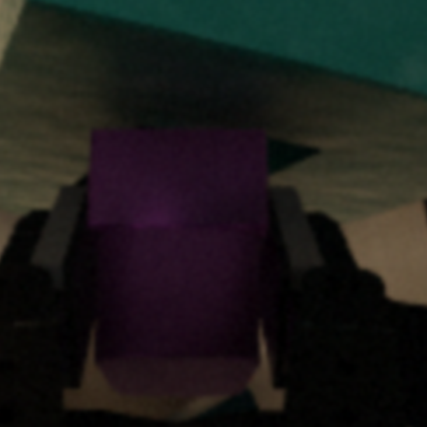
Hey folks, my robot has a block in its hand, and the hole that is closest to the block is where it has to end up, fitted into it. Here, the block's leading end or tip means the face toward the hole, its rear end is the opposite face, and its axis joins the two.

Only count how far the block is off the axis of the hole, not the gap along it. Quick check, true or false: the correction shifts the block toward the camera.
False
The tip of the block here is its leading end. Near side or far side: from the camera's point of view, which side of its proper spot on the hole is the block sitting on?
Near side
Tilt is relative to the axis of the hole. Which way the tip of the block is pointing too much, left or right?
It points too much to the left.
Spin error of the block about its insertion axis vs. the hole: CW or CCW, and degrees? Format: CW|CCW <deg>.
CCW 20
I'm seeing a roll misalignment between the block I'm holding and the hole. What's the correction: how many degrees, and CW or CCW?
20° CW
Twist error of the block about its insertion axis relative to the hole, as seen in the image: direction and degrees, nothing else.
counterclockwise 20°
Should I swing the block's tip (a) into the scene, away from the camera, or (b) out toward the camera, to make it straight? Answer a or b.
b
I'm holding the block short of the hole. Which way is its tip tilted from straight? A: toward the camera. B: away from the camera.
B
